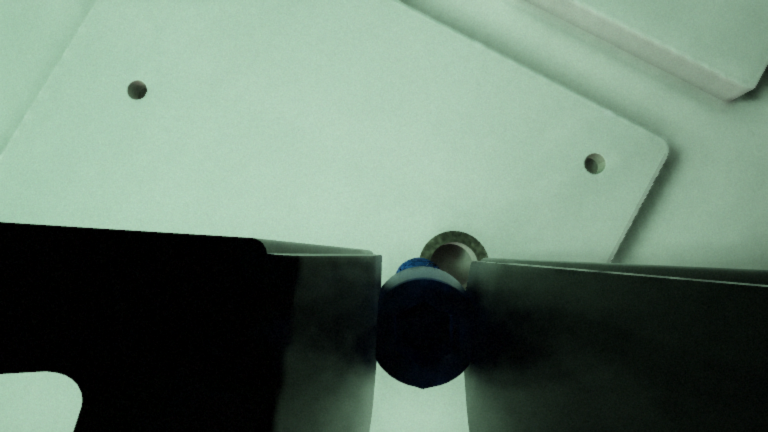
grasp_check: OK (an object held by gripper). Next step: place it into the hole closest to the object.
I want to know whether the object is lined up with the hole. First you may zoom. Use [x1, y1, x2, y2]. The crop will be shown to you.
[290, 170, 520, 400]
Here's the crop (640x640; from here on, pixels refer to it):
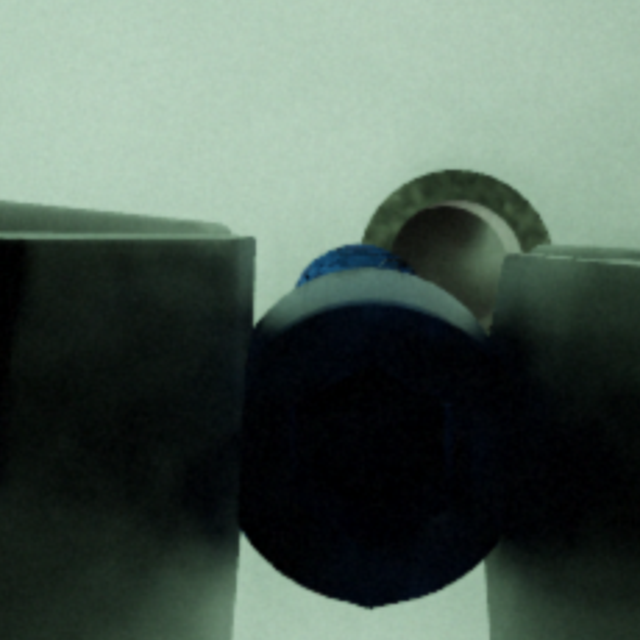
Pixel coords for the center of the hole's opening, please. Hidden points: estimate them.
(456,267)
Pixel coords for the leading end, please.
(358,310)
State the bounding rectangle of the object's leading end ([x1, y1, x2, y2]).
[289, 242, 428, 379]
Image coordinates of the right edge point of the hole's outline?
(525,267)
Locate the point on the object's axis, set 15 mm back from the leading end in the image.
(362,372)
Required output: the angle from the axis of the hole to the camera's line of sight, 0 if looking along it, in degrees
4.4
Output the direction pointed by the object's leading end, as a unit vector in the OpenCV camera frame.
[0.05, -0.08, 1.00]
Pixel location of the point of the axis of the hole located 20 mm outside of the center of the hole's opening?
(485,267)
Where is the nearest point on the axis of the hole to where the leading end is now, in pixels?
(468,267)
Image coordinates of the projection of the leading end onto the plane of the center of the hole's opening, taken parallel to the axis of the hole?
(356,306)
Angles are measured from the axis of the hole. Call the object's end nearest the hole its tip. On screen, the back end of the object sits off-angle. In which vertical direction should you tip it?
Up
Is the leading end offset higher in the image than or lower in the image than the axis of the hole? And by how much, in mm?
2.6 mm lower
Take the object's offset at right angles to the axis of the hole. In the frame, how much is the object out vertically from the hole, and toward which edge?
2.6 mm, toward the bottom edge
